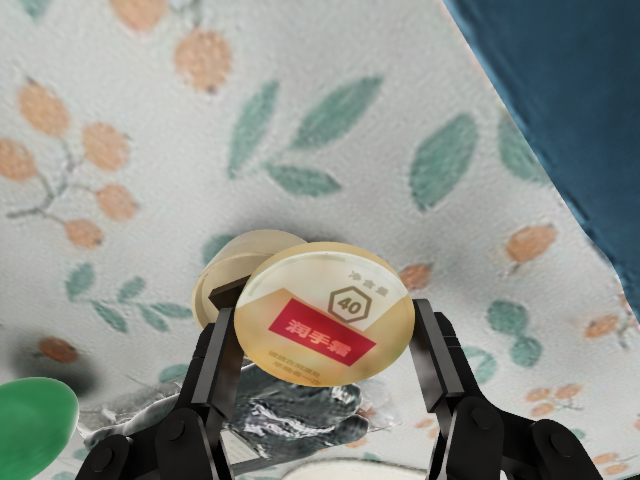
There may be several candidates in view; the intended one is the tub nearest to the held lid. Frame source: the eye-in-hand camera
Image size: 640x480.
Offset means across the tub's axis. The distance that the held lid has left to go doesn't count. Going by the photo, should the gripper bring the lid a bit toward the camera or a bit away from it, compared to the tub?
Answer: A bit away from the camera, 10 mm.
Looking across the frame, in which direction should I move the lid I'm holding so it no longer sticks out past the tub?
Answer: To the left.
